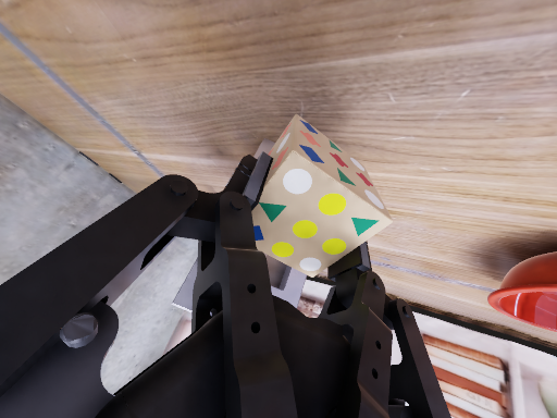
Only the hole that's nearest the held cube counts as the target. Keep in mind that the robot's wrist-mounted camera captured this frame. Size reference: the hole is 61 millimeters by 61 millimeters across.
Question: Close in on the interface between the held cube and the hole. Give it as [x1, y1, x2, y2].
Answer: [140, 140, 370, 370]
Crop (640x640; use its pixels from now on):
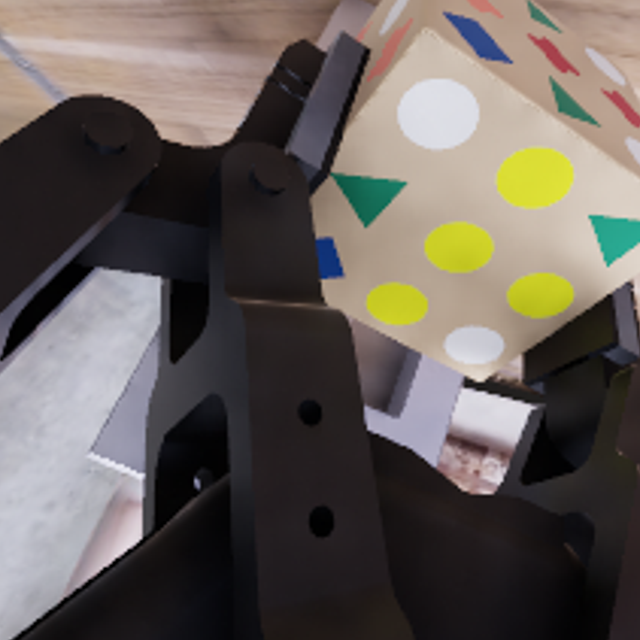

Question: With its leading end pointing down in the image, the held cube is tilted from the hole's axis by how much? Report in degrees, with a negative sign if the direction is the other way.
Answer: 22

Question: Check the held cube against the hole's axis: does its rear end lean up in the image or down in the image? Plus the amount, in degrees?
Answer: up, 22°

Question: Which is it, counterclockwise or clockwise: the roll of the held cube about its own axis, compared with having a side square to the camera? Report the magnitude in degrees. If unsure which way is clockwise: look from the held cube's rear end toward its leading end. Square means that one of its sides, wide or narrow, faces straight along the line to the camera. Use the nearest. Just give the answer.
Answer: counterclockwise, 23°

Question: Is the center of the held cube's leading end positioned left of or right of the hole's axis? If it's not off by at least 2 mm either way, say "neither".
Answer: neither

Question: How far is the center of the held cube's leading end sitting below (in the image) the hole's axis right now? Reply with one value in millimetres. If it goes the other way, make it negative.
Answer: -0.3

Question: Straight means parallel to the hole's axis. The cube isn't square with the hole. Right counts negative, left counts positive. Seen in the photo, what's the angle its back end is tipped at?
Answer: -22°

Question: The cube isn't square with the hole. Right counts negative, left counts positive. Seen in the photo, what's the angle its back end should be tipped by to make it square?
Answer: 22°

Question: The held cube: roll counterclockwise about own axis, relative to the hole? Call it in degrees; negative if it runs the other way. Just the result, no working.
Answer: 4

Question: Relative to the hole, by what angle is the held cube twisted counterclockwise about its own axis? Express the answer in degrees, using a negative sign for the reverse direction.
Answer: 4
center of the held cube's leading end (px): (382, 235)
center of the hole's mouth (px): (344, 283)
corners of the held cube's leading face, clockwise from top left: (303, 112), (472, 215), (480, 385), (242, 265)
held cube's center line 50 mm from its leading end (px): (529, 80)
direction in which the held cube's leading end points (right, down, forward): [-0.56, 0.63, 0.54]
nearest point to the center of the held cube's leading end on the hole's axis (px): (379, 235)
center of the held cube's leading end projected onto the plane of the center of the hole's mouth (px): (346, 282)
